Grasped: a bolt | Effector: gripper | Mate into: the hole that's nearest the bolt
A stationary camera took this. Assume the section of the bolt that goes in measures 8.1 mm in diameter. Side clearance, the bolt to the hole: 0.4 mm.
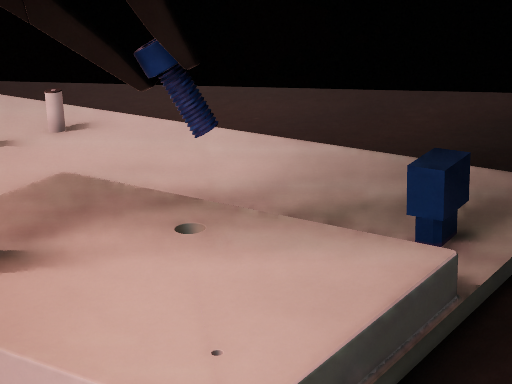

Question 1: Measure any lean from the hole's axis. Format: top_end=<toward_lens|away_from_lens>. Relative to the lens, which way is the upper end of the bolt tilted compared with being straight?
top_end=away_from_lens
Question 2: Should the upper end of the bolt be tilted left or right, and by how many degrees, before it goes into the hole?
Right, 28 degrees
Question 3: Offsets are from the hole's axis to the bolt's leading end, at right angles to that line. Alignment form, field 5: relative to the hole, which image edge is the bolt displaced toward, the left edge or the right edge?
Right edge
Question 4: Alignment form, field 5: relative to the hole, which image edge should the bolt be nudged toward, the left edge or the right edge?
Left edge
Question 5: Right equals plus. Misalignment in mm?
6.2 mm
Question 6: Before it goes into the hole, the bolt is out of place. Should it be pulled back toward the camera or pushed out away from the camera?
Pushed out
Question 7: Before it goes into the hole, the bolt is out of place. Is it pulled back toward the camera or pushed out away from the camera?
Pulled back
